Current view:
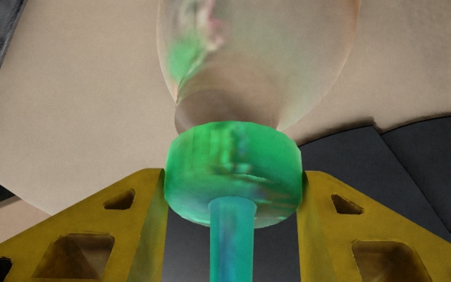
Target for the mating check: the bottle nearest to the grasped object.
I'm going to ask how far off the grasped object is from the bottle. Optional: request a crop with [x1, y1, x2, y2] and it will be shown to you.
[80, 22, 340, 282]
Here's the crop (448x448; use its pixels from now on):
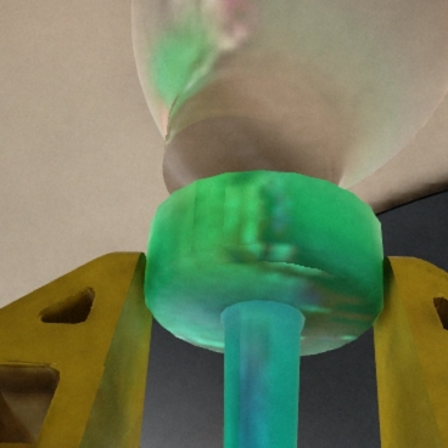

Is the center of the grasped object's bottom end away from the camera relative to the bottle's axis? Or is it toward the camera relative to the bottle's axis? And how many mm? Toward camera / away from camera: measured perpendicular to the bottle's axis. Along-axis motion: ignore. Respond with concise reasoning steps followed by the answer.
Leading end at [265, 234], bottle at [244, 184]
Gap along the axis ≈ 5.2 mm
Pushed straight on, it lands at [272, 208]
Its miss has a component of 15.0 px away from the camera
Scale that way ≈ 4.98 px/mm
Offset = 15.0 / 4.98 = 3.0 mm
So: 3.0 mm away

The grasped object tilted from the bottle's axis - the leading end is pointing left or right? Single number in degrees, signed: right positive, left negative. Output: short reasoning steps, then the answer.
Leading end at [265, 234]
20 mm back along its center line: [260, 371]
If it were straight, that would be at [234, 351]
The difference has a component of 32.1 px right
At about 8.17 px/mm, that's 32.1 / 8.17 = 3.9 mm
Its back end leans asin(3.9 / 20) = 11° that way, so its leading end points left
So: -11

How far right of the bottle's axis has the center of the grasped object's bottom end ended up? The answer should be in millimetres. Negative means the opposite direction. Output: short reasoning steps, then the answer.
Leading end at [265, 234], bottle at [244, 184]
Gap along the axis ≈ 5.2 mm
Pushed straight on, it lands at [272, 208]
Its miss has a component of 34.2 px right
Scale that way ≈ 7.0 px/mm
Offset = 34.2 / 7.0 = 4.9 mm
So: 4.9

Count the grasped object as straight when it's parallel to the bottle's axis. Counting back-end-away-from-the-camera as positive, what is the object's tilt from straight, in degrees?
10 degrees
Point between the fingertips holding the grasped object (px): [263, 273]
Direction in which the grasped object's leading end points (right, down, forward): [0.04, -0.83, 0.56]
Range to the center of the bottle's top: 10.5 cm
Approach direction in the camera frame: [0.21, -0.68, 0.70]
